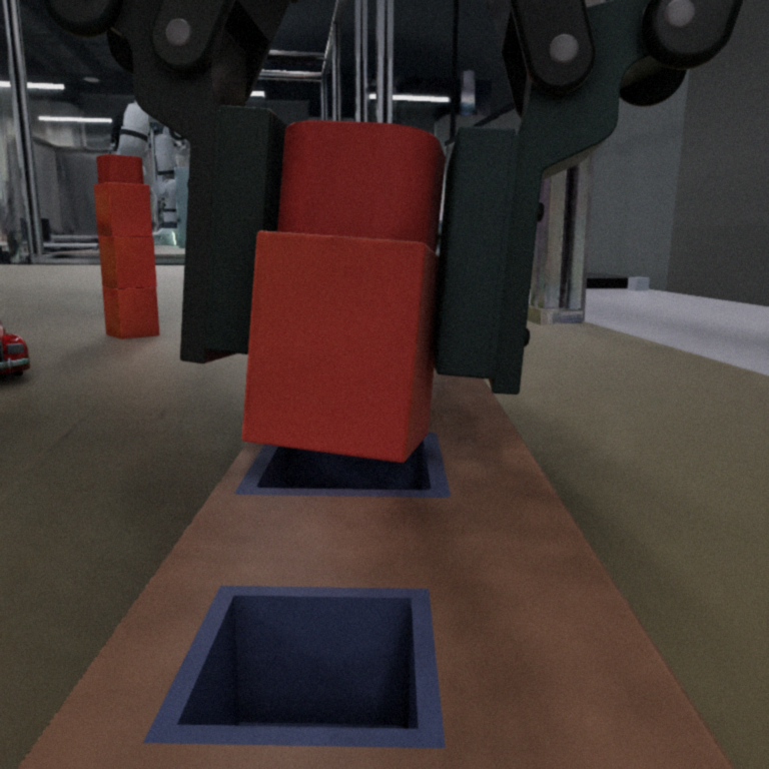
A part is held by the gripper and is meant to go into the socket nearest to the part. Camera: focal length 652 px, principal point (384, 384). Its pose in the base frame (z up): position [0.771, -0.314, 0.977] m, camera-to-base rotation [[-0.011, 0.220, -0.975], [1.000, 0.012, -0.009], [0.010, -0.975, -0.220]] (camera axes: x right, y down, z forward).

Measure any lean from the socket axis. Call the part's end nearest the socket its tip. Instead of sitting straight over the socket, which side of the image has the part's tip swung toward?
Left
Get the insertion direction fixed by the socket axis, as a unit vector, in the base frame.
[0.00, 0.00, -1.00]
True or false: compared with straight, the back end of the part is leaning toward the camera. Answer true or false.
false
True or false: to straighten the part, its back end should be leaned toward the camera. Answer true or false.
true
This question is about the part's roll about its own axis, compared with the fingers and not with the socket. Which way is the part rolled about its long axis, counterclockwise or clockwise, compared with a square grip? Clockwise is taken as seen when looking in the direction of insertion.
Clockwise
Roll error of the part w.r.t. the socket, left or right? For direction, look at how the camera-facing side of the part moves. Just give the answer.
Left
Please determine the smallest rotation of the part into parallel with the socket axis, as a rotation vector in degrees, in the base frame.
[5, 7, 0]
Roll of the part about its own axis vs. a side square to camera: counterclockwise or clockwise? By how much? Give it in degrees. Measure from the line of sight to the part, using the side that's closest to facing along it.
Clockwise, 14°
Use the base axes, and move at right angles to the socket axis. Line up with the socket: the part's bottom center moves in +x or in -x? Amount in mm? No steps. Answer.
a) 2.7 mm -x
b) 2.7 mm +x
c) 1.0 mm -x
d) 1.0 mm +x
c
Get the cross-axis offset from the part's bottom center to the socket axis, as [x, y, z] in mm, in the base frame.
[-1.0, 1.2, 0.0]
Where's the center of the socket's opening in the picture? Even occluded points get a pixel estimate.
(349, 459)
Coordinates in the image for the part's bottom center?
(342, 437)
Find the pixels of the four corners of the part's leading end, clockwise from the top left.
(239, 441), (296, 418), (428, 434), (404, 463)
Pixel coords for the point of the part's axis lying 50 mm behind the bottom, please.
(364, 188)
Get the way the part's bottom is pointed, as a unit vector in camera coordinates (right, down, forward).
[-0.09, 0.99, 0.10]
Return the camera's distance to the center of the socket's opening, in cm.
13.7 cm
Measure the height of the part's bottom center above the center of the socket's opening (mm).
5.0 mm
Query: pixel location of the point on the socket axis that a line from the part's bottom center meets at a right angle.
(349, 436)
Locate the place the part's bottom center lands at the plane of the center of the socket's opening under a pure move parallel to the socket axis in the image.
(342, 460)
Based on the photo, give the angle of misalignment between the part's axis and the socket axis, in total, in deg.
8°
